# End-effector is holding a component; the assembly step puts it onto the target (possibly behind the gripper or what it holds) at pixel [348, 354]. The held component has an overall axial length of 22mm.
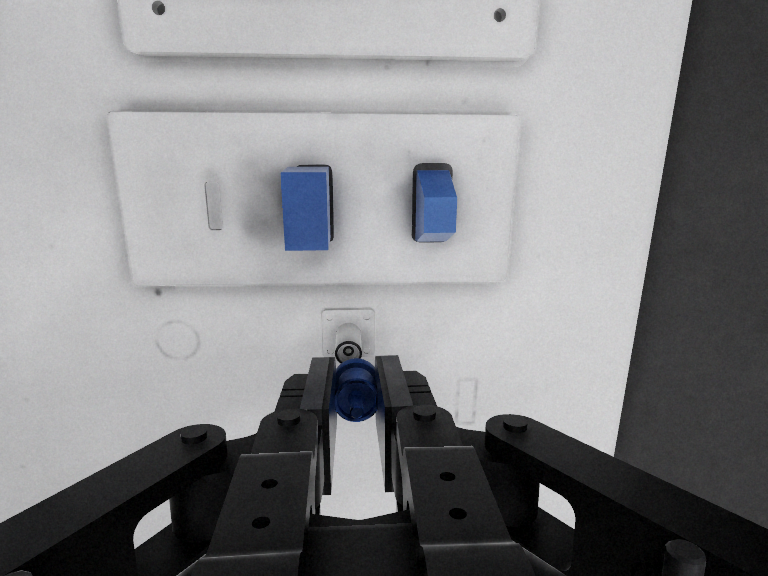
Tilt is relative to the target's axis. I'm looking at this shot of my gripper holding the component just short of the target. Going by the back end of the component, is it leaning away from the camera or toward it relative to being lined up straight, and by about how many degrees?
Toward the camera, 5°

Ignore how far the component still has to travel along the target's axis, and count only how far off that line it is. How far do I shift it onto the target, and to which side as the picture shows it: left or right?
2.2 mm to the left

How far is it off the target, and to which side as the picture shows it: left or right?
2.2 mm to the right

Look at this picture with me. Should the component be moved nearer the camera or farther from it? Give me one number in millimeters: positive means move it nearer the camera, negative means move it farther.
+7.1 mm

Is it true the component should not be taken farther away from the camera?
Yes

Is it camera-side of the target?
No.
